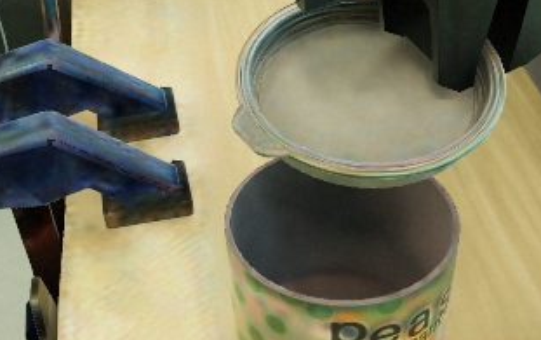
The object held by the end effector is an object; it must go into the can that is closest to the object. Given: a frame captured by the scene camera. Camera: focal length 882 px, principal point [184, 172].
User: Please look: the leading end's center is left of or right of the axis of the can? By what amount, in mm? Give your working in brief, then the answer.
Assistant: Leading end at [364, 98], can at [339, 216]
Gap along the axis ≈ 33.8 mm
Pushed straight in, it lands at [360, 198]
Its miss has a component of 19.8 px right
Scale that way ≈ 3.71 px/mm
Offset = 19.8 / 3.71 = 5.3 mm
Answer: 5.3 mm right
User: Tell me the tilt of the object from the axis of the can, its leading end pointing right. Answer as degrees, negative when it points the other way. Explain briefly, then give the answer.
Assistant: Leading end at [364, 98]
10 mm back along its center line: [367, 69]
If it were straight, that would be at [366, 65]
The difference has a component of 1.7 px right
At about 4.17 px/mm, that's 1.7 / 4.17 = 0.4 mm
Its back end leans asin(0.4 / 10) = 2° that way, so its leading end points left
Answer: -2
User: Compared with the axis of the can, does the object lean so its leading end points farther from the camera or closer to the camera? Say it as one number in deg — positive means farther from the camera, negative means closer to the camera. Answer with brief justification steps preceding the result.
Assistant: If it were straight, the object would be seen about 54° from end-on
It's seen about 45° from end-on
Its back end leans 54 - 45 = 9° closer to the camera, so its leading end points farther from the camera
Answer: 9
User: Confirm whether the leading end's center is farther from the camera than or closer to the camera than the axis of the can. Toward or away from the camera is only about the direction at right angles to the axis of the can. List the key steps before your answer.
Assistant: Leading end at [364, 98], can at [339, 216]
Gap along the axis ≈ 33.8 mm
Pushed straight in, it lands at [360, 198]
Its miss has a component of 19.3 px farther from the camera
Scale that way ≈ 2.47 px/mm
Offset = 19.3 / 2.47 = 7.8 mm
Answer: Farther
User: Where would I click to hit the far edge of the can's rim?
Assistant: [343, 147]
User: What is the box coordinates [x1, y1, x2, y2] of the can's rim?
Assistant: [231, 148, 452, 299]
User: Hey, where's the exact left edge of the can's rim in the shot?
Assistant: [230, 212]
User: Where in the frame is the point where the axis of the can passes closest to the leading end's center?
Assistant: [342, 116]
